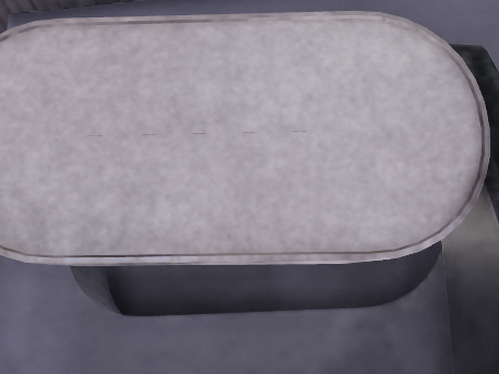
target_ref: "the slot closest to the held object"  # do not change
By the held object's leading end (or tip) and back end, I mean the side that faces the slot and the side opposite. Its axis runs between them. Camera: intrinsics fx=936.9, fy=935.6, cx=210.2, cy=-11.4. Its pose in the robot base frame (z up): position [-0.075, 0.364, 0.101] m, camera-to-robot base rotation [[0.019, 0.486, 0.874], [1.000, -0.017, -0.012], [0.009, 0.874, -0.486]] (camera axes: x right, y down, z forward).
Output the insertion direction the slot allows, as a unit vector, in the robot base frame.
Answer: [0.98, 0.20, 0.00]
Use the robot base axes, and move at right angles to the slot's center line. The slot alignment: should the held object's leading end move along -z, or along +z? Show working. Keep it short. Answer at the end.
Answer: Move right ≈ 0.1 mm, along [-0.20, 0.98, 0.01]
Move toward the bottom of the picture ≈ 2.7 mm, along [0.00, -0.01, 1.00]
z: 0.1 × 0.01 + 2.7 × 1.0 = 2.7 mm
Final answer: +z
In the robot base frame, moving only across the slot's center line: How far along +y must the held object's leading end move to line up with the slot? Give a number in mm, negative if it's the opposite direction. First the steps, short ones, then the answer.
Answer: Move right ≈ 0.1 mm, along [-0.20, 0.98, 0.01]
Move toward the bottom of the picture ≈ 2.7 mm, along [0.00, -0.01, 1.00]
y: 0.1 × 0.98 + 2.7 × -0.01 = 0.1 mm
Final answer: 0.1
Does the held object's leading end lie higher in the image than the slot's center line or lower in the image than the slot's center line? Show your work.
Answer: Leading end at (221, 167), slot at (247, 220)
Gap along the axis ≈ 24.1 mm
Pushed straight in, it lands at (246, 206)
Its miss has a component of 13.9 px toward the top of the picture
Scale that way ≈ 5.11 px/mm
Offset = 13.9 / 5.11 = 2.7 mm
Final answer: higher
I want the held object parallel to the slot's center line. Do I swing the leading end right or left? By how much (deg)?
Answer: right, 9°
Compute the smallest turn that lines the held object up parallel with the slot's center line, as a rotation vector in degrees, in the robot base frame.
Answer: [2, -12, 9]
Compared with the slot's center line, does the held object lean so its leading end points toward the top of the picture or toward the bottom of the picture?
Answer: up
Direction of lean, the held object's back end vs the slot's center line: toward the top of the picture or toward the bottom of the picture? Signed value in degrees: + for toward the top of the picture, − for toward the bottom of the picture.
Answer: -12
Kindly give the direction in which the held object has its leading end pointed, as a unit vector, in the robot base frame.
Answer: [0.98, 0.04, -0.21]
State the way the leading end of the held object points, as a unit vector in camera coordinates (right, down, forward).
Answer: [0.05, 0.29, 0.96]
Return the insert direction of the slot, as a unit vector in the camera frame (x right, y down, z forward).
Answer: [0.22, 0.47, 0.85]
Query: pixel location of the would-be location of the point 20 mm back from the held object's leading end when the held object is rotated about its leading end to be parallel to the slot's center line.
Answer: (194, 127)
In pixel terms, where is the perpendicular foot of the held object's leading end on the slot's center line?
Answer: (222, 183)
